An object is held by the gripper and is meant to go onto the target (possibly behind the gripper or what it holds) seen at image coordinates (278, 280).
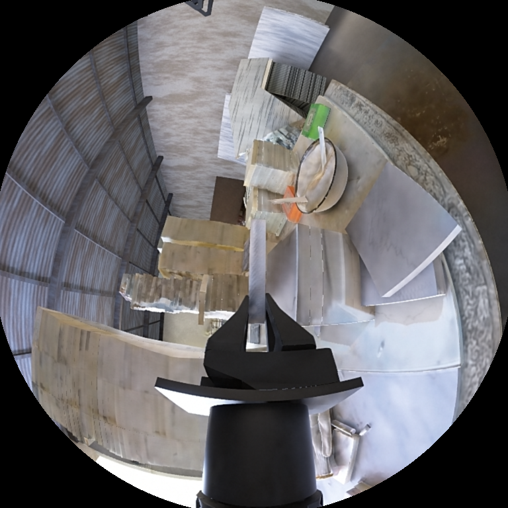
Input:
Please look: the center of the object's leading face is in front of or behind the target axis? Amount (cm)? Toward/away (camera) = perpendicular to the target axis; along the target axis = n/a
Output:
Unclear from this view: probably between 1.20 cm in front and 0.30 cm behind. I'd look again from closer, or from another side.
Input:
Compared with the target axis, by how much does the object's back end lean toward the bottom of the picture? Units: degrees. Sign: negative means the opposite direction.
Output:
4
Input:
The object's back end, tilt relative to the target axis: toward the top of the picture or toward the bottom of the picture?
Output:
down
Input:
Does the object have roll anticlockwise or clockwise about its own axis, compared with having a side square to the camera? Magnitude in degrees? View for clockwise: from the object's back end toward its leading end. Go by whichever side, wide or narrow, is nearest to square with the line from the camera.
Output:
anticlockwise, 7 degrees
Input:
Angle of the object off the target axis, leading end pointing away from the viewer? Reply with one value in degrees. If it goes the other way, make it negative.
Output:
-11
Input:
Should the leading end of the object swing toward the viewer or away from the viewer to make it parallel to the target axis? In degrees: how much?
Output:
away, 11 degrees
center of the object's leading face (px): (261, 274)
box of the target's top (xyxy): [264, 222, 297, 327]
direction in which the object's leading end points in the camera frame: [1.00, 0.03, 0.02]
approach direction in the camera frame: [0.97, 0.12, 0.20]
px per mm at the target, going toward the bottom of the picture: 0.8
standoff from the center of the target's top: 2.14 cm
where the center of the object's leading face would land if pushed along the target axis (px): (278, 276)
